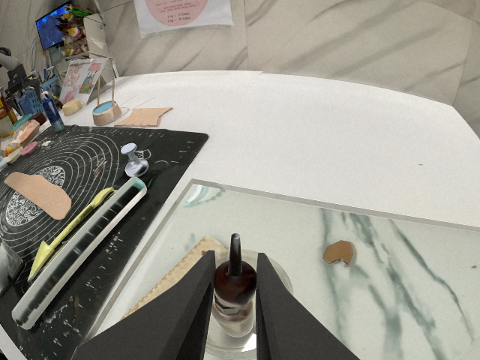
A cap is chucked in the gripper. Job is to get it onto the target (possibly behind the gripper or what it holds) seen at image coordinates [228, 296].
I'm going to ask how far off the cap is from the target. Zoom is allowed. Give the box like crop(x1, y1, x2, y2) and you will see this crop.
crop(190, 230, 300, 340)
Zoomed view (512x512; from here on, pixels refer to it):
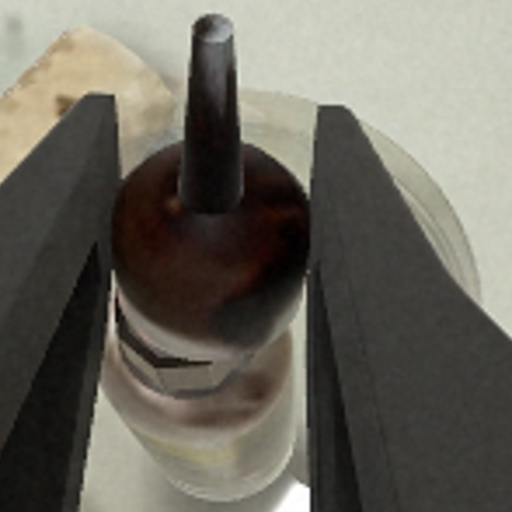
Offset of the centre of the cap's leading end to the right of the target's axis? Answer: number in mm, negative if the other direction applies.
4.0
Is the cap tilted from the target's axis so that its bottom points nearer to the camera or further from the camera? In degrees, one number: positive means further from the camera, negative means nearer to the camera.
-8
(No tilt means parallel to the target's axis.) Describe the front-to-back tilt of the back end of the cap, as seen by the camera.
Leaning away from the camera
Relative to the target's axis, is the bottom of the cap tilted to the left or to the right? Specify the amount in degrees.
Left, 7°
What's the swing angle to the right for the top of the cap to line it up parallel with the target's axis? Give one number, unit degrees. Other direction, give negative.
-7
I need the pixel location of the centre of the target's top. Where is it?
x=179, y=307
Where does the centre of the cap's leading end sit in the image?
x=209, y=285
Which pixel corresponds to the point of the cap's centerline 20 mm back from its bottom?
x=210, y=184
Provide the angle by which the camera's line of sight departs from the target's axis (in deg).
19°
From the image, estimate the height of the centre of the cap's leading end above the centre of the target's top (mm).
6.9 mm
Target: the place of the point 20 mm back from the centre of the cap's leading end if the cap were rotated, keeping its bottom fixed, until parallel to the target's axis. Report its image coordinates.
x=192, y=215
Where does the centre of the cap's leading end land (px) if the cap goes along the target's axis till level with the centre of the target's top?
x=214, y=305
